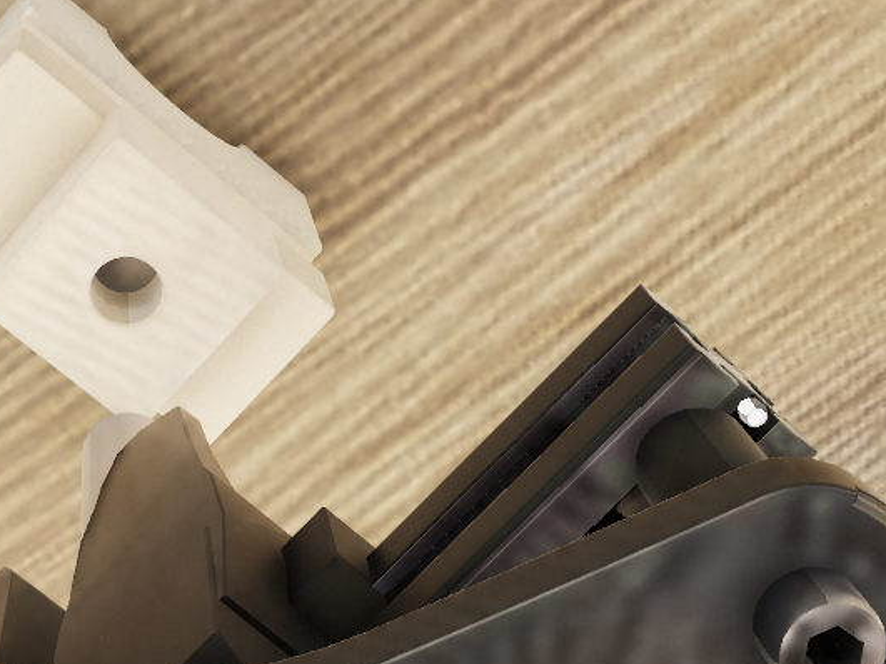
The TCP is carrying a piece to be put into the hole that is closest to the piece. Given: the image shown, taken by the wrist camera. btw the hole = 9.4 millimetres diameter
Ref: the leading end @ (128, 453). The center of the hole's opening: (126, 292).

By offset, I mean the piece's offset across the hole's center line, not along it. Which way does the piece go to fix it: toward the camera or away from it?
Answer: Away from the camera, 5 mm.
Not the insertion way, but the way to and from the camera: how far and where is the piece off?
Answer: 5 mm too close to the camera
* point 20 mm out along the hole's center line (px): (127, 350)
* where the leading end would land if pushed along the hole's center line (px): (124, 259)
